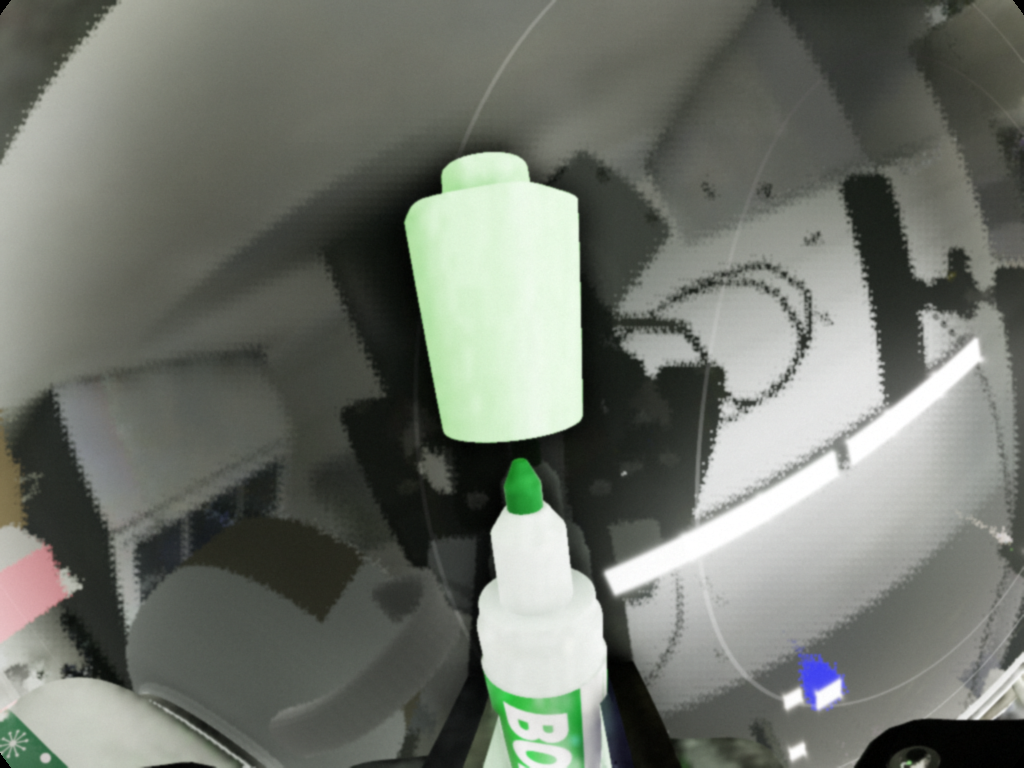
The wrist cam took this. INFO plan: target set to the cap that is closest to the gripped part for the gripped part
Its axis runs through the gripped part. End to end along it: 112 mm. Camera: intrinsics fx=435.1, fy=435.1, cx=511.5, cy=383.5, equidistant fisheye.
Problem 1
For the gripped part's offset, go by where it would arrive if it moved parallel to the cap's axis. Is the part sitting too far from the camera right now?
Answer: Yes
